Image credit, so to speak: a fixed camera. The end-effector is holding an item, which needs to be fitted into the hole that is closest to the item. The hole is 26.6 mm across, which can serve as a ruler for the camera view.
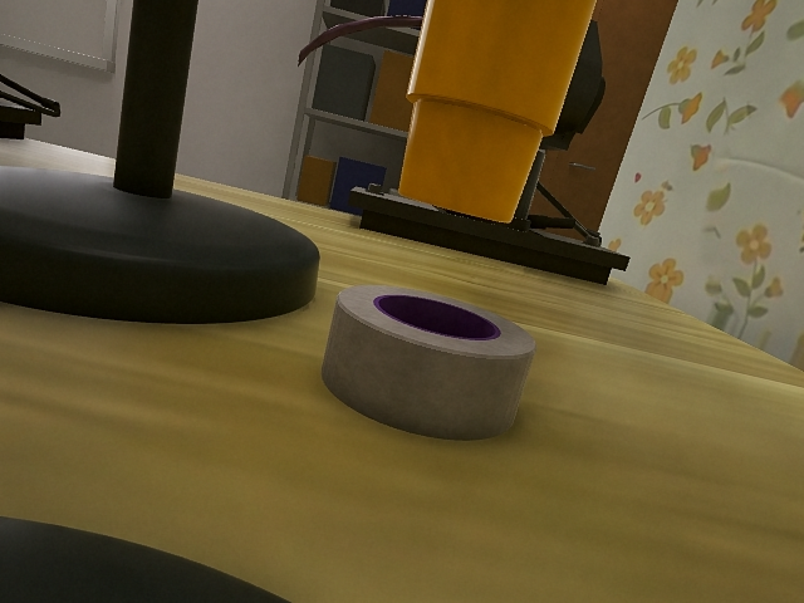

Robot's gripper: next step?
Shift the item 2.2 mm right and 1.6 mm farther from the camera. Then slide it straight in.
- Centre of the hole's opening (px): (437, 315)
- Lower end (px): (453, 208)
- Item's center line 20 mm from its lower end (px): (480, 110)
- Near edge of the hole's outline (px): (433, 331)
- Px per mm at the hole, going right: 4.5
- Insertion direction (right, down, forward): [-0.23, 0.94, 0.23]
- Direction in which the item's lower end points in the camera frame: [-0.24, 0.94, 0.22]
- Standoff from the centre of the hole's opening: 23.6 mm
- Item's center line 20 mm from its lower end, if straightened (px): (479, 110)
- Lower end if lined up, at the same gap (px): (464, 211)
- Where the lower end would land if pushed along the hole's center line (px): (426, 314)
